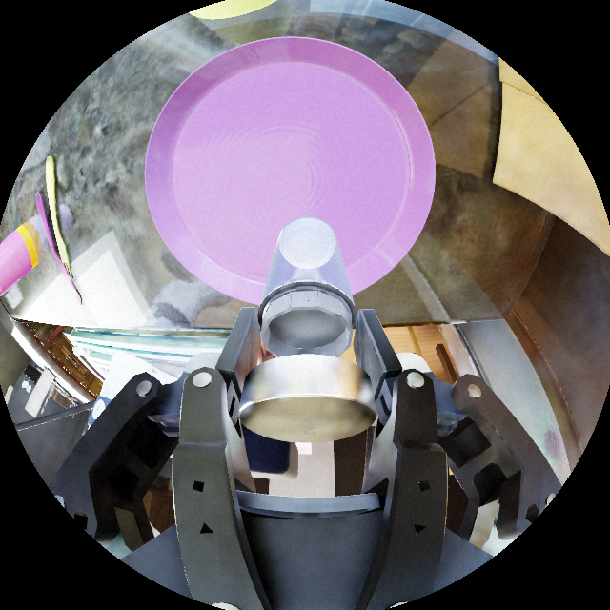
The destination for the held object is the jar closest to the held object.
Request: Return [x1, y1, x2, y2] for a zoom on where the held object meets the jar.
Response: [210, 230, 440, 460]
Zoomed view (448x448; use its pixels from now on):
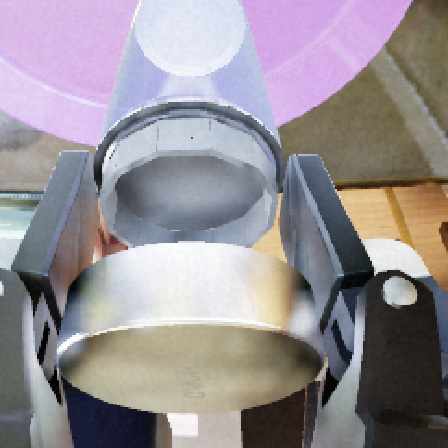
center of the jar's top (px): (188, 215)
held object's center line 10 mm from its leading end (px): (190, 367)
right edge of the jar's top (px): (277, 214)
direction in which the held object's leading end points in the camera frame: [0.01, -0.62, 0.78]
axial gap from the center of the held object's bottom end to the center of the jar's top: 22.7 mm
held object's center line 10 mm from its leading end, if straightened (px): (190, 369)
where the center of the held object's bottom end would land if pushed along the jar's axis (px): (190, 217)
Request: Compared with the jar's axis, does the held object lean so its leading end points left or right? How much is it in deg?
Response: 0°
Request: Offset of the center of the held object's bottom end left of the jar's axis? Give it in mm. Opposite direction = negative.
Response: -0.4
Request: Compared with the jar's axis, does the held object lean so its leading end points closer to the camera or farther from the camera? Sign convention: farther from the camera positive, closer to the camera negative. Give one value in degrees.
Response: +3
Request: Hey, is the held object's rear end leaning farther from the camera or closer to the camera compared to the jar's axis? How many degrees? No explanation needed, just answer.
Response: 3° closer
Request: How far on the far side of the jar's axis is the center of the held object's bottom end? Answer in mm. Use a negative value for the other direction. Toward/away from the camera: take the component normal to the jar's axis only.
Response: +0.7
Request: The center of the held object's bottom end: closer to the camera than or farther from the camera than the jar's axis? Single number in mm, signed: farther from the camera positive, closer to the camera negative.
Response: +0.7
